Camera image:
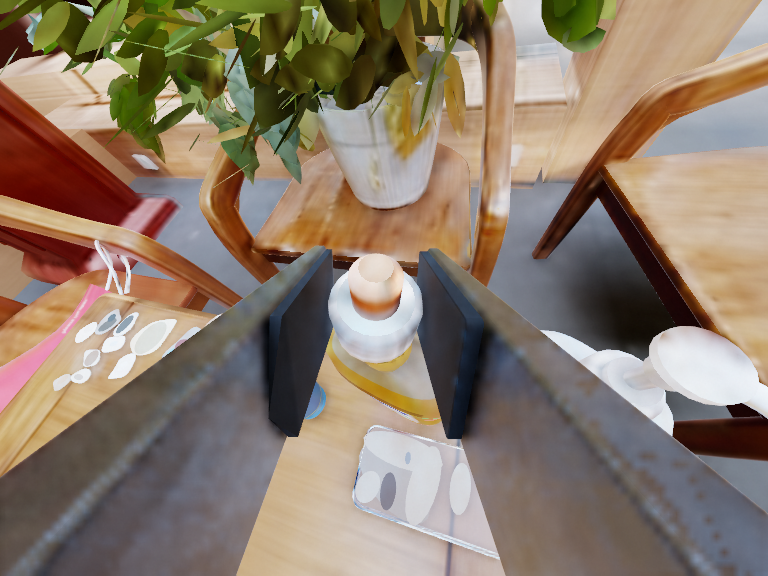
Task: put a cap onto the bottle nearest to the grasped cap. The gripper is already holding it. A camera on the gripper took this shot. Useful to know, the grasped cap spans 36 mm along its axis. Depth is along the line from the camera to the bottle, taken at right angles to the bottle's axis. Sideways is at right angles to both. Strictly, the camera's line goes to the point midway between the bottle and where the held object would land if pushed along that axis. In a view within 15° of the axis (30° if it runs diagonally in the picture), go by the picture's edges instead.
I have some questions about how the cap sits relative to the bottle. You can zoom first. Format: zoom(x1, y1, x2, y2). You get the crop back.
zoom(300, 240, 470, 410)
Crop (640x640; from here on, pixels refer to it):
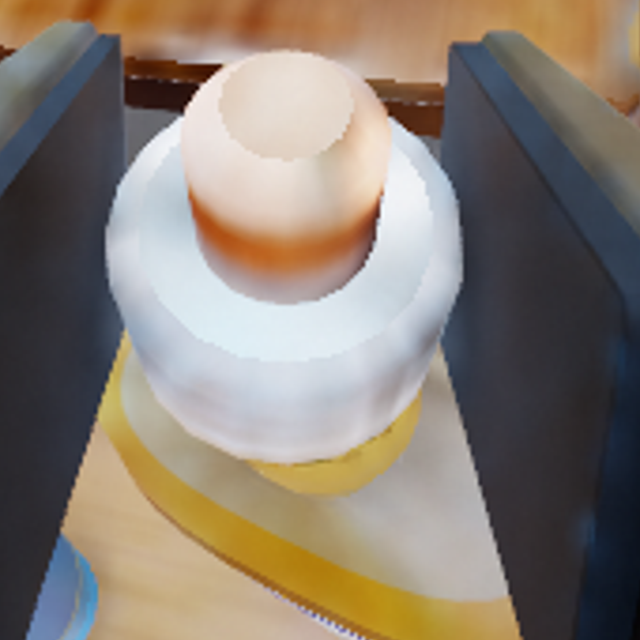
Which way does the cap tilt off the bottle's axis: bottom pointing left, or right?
Left
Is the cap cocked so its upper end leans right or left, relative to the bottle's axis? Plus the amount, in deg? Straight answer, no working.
10 deg right
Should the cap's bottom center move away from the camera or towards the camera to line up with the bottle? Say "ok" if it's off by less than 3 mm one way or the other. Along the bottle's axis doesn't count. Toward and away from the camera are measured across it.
ok
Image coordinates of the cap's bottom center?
(286, 310)
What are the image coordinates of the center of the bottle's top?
(305, 355)
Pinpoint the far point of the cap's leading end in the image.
(229, 189)
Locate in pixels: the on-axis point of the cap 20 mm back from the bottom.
(286, 215)
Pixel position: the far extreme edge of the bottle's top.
(262, 267)
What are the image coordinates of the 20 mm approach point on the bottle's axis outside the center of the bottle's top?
(271, 287)
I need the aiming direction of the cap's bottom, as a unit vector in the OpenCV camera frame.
[-0.03, 0.51, 0.86]
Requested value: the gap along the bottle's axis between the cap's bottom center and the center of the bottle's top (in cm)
1.5
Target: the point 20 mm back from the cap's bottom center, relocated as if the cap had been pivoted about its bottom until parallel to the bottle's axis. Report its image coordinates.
(243, 221)
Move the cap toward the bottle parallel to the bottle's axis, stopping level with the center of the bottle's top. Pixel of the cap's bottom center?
(309, 357)
